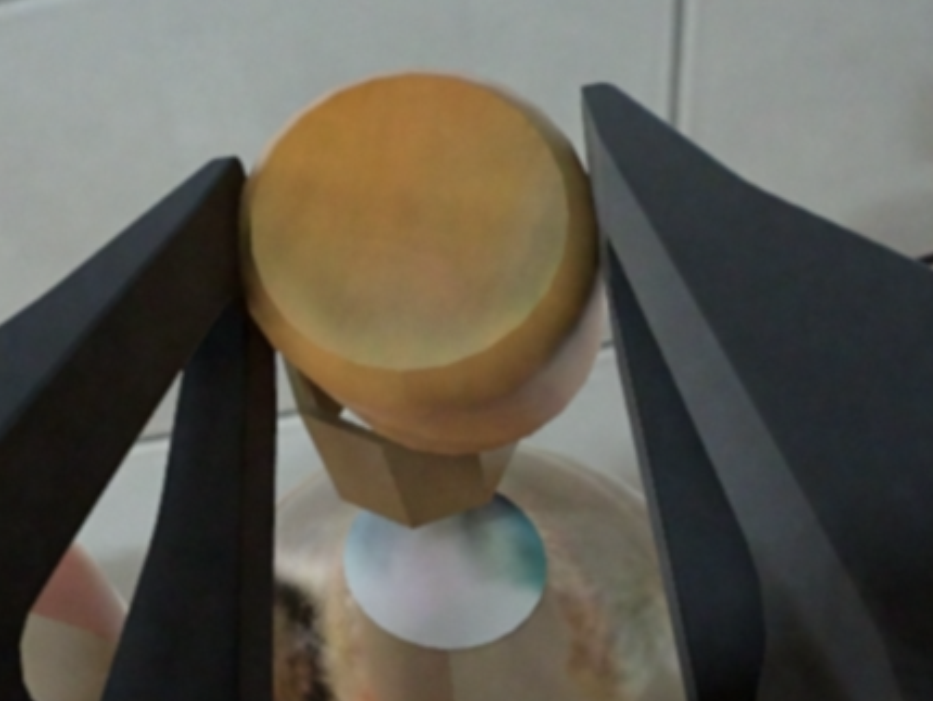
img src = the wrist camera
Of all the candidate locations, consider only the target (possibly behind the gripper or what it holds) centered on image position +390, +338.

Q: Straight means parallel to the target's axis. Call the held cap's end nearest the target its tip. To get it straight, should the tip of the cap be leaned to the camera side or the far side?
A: Lean it 16° to the camera side.
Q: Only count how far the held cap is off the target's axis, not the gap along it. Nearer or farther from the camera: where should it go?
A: farther
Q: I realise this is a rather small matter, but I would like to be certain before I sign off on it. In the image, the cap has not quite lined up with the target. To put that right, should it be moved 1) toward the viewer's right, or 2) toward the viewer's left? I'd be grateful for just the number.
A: 2
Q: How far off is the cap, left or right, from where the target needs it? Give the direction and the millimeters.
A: 8.1 mm right
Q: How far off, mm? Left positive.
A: -8.1 mm
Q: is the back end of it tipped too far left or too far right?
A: left
